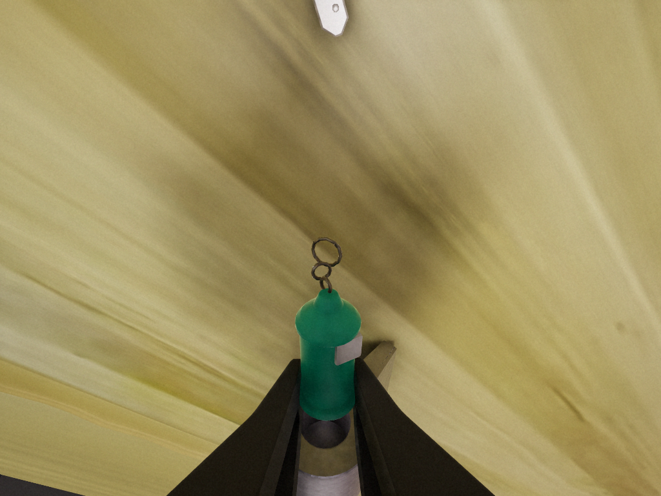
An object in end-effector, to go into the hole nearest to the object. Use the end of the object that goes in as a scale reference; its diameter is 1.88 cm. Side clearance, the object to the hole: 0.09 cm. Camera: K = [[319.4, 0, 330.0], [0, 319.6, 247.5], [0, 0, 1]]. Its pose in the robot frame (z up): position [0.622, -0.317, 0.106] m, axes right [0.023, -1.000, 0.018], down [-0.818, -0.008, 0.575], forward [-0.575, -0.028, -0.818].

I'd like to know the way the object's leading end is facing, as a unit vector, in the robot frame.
[-0.99, -0.01, 0.10]
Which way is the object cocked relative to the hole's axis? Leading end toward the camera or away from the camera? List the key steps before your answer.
If it were straight, the object would be seen about 30° from end-on
It's seen about 36° from end-on
Its rear end leans 36 - 30 = 6° away from the camera, so its leading end points toward the camera
So: toward
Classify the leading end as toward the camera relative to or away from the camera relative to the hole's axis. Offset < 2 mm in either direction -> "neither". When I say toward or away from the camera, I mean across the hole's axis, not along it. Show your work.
Leading end at (327, 393), hole at (325, 420)
Gap along the axis ≈ 35.2 mm
Pushed straight in, it lands at (325, 444)
Its miss has a component of 23.6 px toward the camera
Scale that way ≈ 2.66 px/mm
Offset = 23.6 / 2.66 = 8.9 mm
So: toward
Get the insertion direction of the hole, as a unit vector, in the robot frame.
[-1.00, 0.00, 0.00]
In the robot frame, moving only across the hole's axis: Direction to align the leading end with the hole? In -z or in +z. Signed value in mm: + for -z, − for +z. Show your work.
Move right ≈ -0.5 mm, along [0.00, -1.00, 0.03]
Move away from the camera ≈ 8.9 mm, along [0.00, -0.03, -1.00]
z: -0.5 × 0.03 + 8.9 × -1.0 = -8.9 mm
So: 8.9
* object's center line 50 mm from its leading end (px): (328, 258)
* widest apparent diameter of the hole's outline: 53 px
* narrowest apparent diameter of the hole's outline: 52 px
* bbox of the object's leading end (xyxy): [297, 368, 357, 421]
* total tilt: 6 degrees
